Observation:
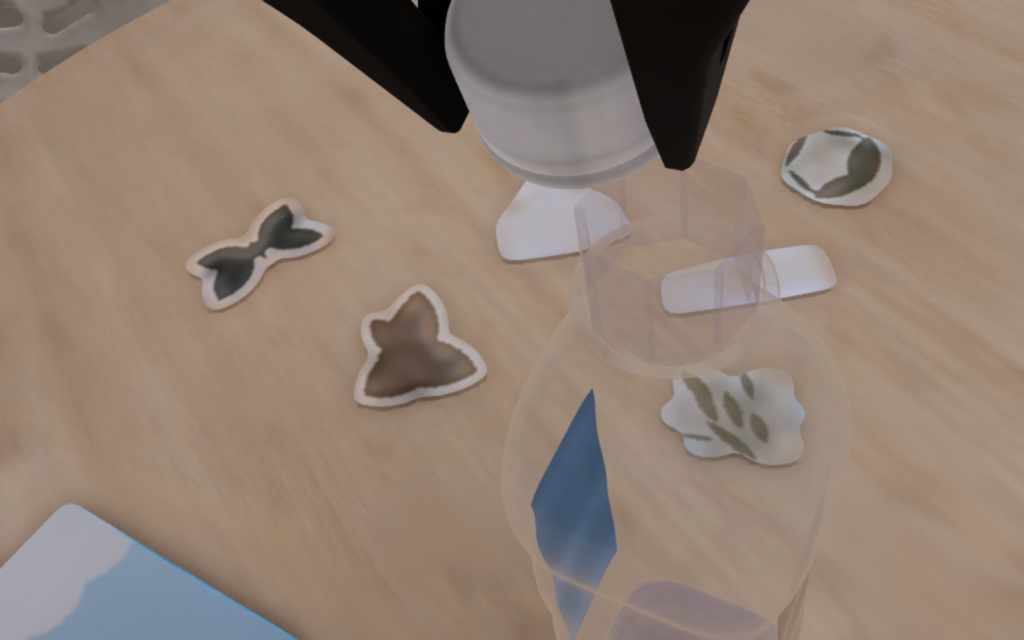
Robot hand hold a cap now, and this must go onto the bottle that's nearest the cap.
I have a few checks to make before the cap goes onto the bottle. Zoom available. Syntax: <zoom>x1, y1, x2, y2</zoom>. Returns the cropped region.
<zoom>360, 0, 950, 590</zoom>
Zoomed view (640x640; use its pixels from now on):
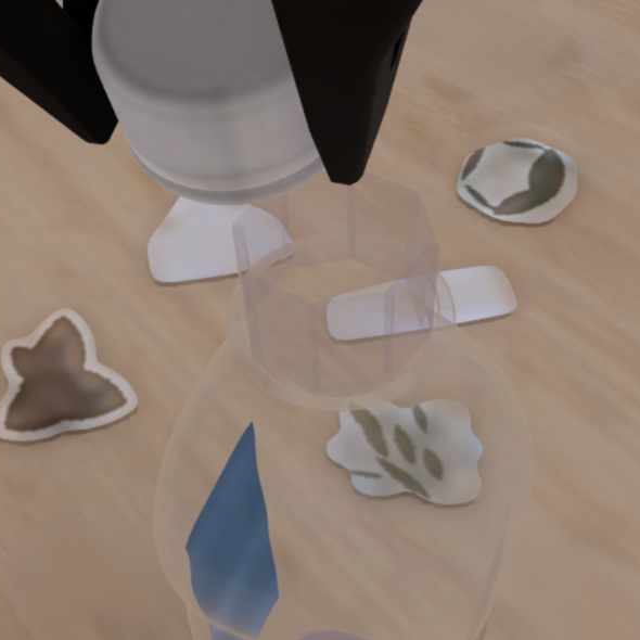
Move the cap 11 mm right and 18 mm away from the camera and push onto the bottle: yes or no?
No. That move goes the wrong way. Swing the cap's tail end 4° right and 13° away from the camera, pivoting on its leading end. Move the cap 11 mm right and 18 mm toward the camera. Then guide it straight on.
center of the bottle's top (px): (332, 234)
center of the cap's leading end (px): (243, 116)
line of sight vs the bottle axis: 46°
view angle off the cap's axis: 40°
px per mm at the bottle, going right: 7.8
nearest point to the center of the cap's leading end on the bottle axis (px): (330, 197)
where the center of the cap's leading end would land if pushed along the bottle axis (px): (247, 153)
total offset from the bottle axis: 21 mm
